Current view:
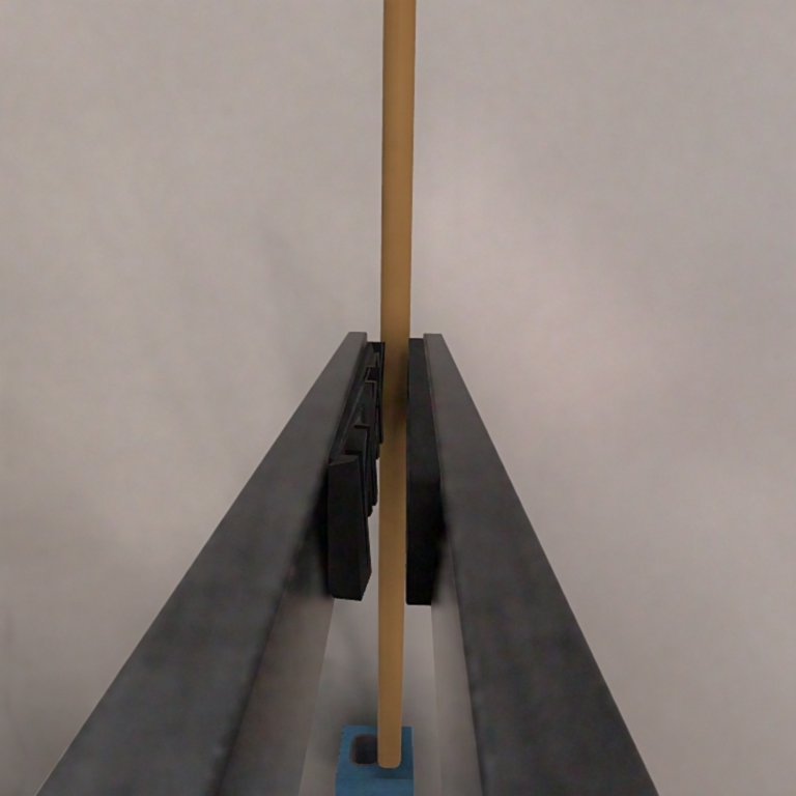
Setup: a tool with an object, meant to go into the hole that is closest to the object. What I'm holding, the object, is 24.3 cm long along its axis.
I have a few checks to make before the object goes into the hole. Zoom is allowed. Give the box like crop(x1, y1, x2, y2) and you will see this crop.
crop(280, 606, 470, 796)
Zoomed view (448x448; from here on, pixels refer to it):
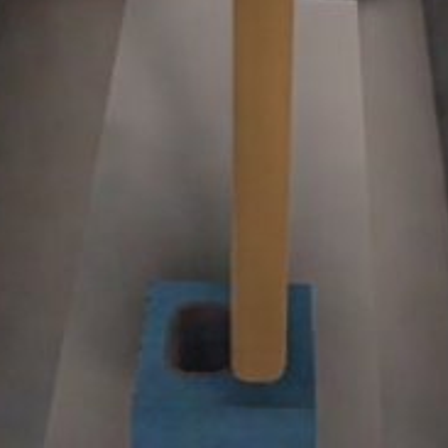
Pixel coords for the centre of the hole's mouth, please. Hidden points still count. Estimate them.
[203, 338]
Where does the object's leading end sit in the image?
[258, 355]
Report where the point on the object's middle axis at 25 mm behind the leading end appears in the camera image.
[260, 213]
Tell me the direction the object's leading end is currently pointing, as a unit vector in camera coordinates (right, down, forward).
[-0.02, 0.96, 0.29]
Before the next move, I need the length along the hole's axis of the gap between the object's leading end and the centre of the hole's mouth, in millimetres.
3.5
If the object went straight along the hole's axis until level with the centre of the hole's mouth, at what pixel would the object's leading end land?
[258, 378]
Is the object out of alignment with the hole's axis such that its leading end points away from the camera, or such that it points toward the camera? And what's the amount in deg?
9.1° away
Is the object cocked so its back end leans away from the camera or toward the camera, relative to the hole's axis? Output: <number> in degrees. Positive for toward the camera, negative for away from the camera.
9.1
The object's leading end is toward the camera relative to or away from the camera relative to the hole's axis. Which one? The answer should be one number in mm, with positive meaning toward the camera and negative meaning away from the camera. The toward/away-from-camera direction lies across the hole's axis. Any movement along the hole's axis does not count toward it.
5.6
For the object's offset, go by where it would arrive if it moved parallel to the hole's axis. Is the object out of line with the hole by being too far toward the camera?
Yes
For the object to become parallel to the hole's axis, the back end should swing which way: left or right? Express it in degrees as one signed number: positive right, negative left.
0.0
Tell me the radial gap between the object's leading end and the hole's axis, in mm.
9.2
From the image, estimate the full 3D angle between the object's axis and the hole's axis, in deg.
9.1
